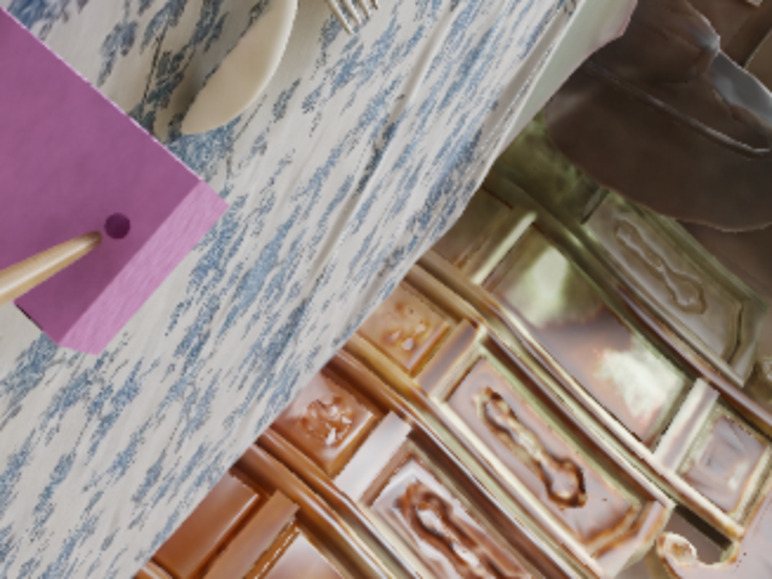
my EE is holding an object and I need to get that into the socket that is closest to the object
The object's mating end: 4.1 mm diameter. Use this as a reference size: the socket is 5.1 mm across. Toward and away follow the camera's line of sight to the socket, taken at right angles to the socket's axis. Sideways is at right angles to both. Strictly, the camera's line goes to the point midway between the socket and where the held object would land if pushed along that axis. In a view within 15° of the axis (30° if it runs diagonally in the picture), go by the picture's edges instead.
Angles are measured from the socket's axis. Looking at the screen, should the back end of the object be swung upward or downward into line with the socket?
upward

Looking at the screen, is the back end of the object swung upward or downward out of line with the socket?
downward

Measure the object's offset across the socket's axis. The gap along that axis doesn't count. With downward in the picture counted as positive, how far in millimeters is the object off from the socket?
+3.9 mm

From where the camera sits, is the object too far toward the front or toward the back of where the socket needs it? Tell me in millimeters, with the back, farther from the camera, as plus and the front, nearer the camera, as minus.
+2.1 mm

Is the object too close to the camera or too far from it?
Too far

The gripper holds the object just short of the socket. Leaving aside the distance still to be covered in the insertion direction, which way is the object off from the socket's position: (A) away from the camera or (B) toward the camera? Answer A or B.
A
